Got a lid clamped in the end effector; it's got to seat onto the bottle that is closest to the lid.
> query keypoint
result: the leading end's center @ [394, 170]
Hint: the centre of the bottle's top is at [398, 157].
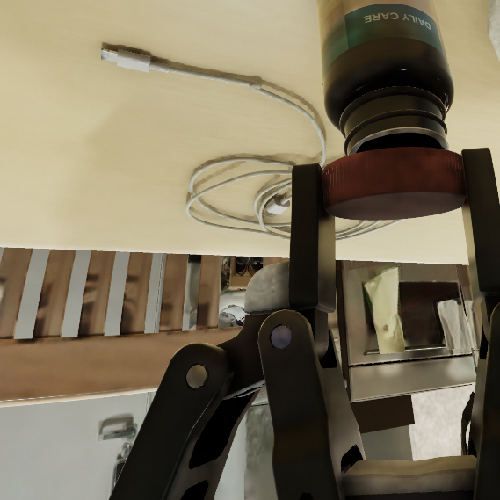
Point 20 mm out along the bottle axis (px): [406, 211]

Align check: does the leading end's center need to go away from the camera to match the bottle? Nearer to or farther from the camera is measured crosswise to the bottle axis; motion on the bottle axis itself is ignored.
Yes

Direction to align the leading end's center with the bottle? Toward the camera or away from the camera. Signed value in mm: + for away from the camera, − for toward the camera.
20.5
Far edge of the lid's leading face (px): [398, 187]
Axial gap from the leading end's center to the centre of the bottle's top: 15.4 mm

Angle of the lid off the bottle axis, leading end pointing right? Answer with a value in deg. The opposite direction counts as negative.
4
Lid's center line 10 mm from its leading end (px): [397, 204]

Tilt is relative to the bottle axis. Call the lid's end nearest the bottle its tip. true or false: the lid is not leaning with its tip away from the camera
true

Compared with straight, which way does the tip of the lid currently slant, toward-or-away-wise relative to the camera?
Toward the camera
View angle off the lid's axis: 74 degrees
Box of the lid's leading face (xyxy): [321, 146, 467, 187]

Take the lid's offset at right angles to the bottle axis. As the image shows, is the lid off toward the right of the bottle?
No

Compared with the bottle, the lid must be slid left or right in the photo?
Right
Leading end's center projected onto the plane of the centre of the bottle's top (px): [388, 125]
